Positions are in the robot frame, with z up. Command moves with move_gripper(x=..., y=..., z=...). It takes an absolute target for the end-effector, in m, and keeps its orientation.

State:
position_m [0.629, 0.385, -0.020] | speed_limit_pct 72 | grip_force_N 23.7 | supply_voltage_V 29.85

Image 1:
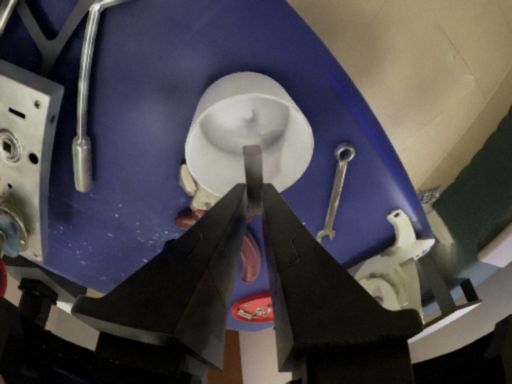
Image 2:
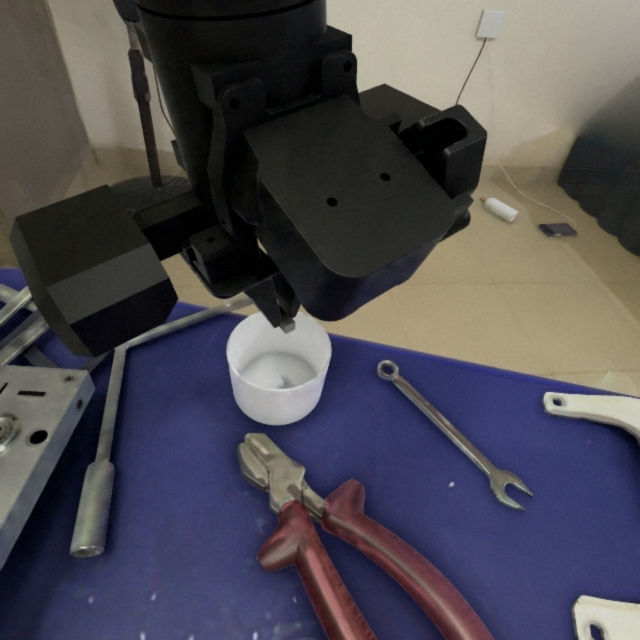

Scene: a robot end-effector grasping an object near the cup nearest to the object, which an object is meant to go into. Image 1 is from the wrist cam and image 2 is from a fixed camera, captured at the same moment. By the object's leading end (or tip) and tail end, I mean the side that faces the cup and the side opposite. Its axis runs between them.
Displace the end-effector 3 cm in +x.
move_gripper(x=0.659, y=0.385, z=-0.020)

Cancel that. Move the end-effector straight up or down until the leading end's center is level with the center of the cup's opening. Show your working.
Now at [0.629, 0.385, -0.020]
Move by [0.000, 0.000, -0.024]
x: 0.629 + 0.000 = 0.629
y: 0.385 + 0.000 = 0.385
z: -0.020 - 0.024 = -0.044
Answer: move_gripper(x=0.629, y=0.385, z=-0.044)
